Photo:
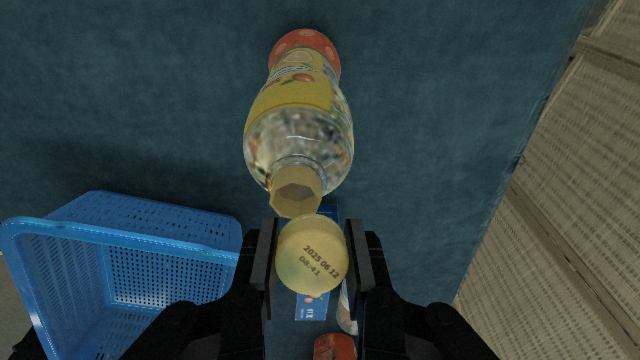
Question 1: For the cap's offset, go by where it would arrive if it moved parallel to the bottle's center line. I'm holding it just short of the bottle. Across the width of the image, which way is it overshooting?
To the right.

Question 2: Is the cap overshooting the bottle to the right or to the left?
right

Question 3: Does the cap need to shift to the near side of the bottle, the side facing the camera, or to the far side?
near

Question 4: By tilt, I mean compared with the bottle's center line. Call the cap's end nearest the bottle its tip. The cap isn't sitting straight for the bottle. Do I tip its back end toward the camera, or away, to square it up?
Away

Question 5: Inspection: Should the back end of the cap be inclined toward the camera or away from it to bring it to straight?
The back end should be inclined 21° away from the camera.

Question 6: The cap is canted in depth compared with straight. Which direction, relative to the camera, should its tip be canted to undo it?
Toward the camera
